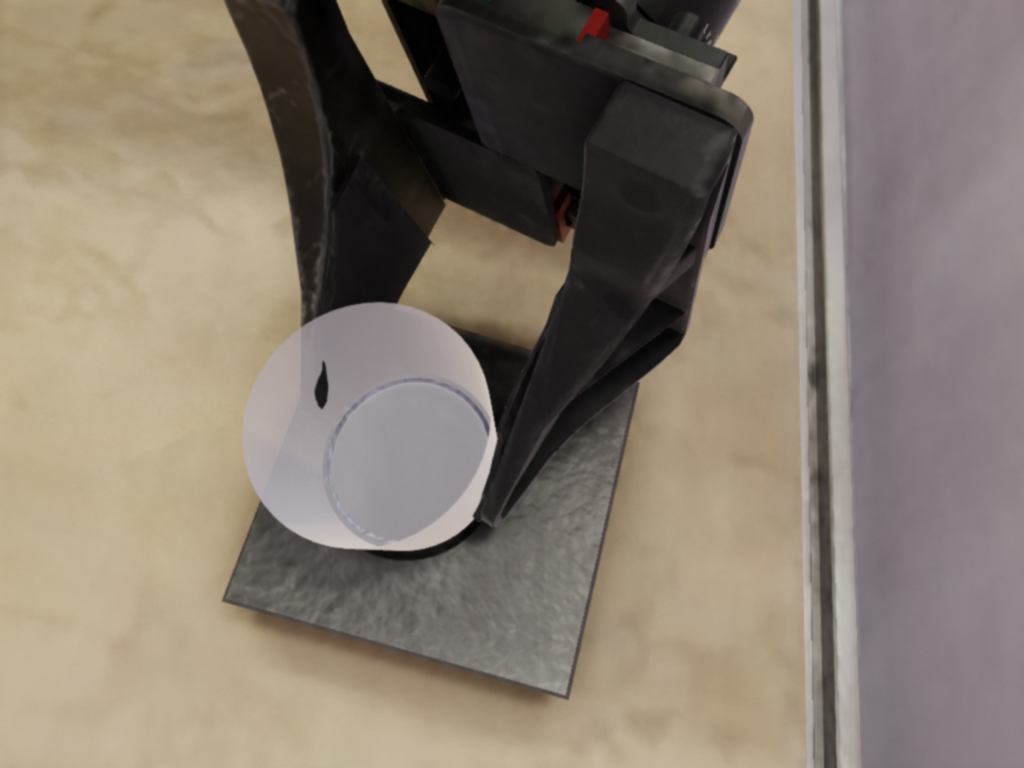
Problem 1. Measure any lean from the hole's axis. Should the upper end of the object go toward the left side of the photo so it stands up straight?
No
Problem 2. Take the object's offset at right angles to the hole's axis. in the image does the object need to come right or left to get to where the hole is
left
